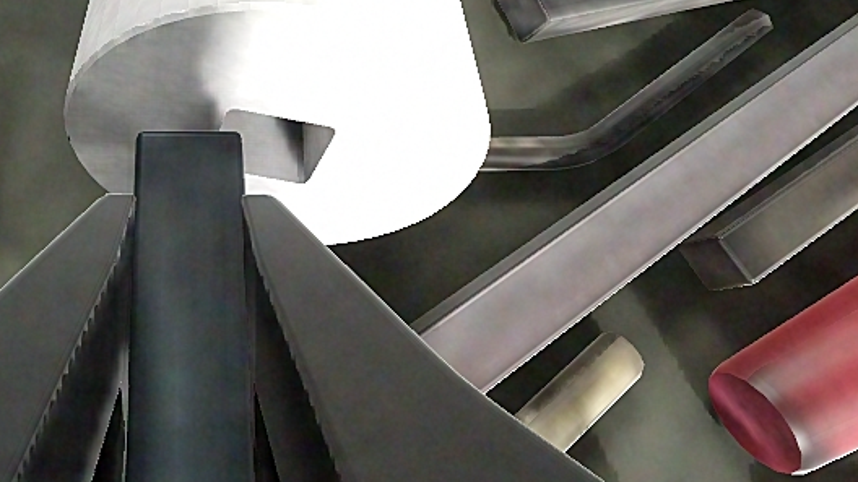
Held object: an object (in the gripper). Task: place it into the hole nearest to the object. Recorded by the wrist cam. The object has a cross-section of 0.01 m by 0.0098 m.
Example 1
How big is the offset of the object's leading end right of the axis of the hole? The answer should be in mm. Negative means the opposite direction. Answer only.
-8.0

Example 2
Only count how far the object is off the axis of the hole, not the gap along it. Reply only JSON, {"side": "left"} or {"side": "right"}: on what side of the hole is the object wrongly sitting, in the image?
{"side": "left"}

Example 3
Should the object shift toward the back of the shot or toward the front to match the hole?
Toward the back

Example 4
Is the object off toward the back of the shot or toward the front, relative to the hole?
Toward the front

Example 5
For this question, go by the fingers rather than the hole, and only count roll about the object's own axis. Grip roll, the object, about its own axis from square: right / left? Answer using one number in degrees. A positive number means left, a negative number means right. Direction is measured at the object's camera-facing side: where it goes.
-1

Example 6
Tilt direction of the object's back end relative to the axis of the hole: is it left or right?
right

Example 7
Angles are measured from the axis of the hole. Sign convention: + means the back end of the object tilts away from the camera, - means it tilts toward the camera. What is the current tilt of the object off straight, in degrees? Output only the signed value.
+13

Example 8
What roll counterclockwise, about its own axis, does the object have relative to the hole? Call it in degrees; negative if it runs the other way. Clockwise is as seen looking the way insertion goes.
+10

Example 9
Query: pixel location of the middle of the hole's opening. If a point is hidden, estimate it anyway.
(269, 148)

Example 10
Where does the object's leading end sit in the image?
(189, 146)

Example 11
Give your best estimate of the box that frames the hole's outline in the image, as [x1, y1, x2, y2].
[205, 107, 338, 185]

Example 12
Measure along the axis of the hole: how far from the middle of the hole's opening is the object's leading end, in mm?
3.8 mm

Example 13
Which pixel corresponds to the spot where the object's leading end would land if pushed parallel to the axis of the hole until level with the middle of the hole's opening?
(192, 113)
